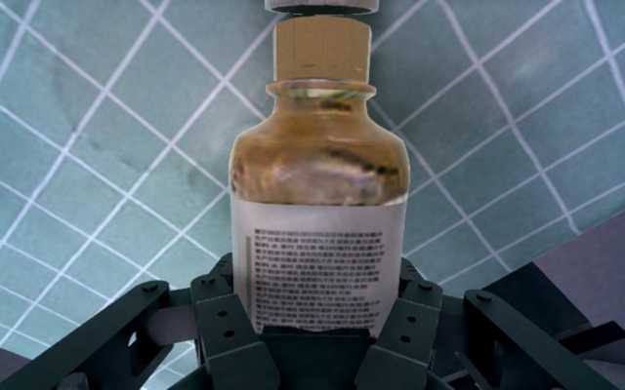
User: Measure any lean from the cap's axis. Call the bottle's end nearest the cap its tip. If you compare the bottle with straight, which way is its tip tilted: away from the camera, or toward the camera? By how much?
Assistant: Away from the camera, 13 degrees
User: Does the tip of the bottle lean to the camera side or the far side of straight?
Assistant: It leans to the far side, by 13°.
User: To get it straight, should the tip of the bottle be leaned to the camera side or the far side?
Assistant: Lean it 13° to the camera side.
